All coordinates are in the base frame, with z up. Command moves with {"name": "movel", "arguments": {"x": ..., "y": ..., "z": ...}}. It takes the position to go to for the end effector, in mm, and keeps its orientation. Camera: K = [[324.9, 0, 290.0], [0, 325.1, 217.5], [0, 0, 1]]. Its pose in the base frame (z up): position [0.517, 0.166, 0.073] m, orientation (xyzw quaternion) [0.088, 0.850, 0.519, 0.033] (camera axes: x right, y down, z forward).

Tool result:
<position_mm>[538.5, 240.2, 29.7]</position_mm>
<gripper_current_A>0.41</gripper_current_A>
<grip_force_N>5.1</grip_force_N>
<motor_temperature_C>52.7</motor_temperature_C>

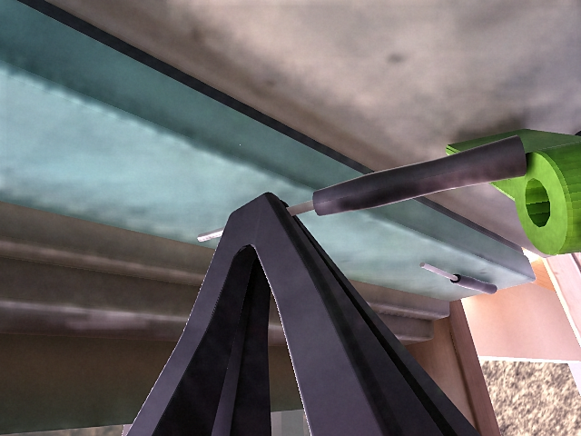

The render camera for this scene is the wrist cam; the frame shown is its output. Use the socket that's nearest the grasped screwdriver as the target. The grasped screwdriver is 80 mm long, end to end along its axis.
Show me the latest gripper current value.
0.41 A
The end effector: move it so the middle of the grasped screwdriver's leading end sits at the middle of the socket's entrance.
{"name": "movel", "arguments": {"x": 537.4, "y": 243.2, "z": 38.0}}
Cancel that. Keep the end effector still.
{"name": "movel", "arguments": {"x": 538.5, "y": 240.2, "z": 29.7}}
